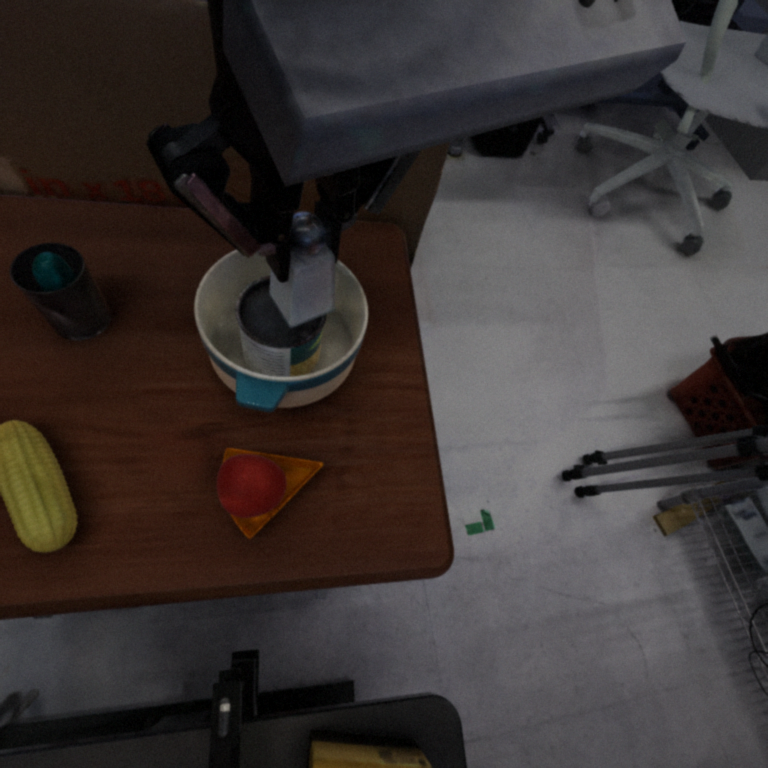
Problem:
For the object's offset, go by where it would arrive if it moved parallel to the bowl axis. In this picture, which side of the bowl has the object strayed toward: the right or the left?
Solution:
It has strayed toward the right.
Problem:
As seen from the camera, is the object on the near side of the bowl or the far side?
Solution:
near
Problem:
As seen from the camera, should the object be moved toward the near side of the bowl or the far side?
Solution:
far
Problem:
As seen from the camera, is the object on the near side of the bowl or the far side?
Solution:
near
